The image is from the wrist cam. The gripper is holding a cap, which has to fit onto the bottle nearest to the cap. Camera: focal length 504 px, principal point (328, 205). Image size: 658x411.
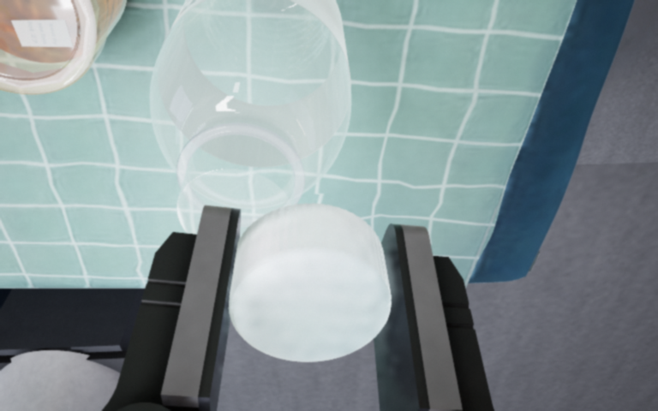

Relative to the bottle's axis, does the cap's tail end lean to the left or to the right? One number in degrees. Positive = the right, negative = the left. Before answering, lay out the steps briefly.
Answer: Leading end at (309, 262)
10 mm back along its center line: (310, 298)
If it were straight, that would be at (309, 301)
The difference has a component of 0.4 px to the right
At about 5.29 px/mm, that's 0.4 / 5.29 = 0.1 mm
Its tail end leans asin(0.1 / 10) = 1° that way, so its leading end points to the left
Answer: 1
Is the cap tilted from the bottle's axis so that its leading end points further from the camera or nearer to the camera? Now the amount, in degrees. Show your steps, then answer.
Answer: If it were straight, the cap would be seen about 47° from end-on
It's seen about 43° from end-on
Its tail end leans 47 - 43 = 4° nearer to the camera, so its leading end points further from the camera
Answer: Further, 4°
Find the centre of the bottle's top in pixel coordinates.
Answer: (235, 215)
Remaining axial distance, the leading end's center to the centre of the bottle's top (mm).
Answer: 14.8 mm
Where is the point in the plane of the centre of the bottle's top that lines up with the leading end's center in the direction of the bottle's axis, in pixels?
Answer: (308, 214)
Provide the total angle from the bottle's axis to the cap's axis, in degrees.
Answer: 4°
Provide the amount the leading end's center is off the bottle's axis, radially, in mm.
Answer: 16.5 mm
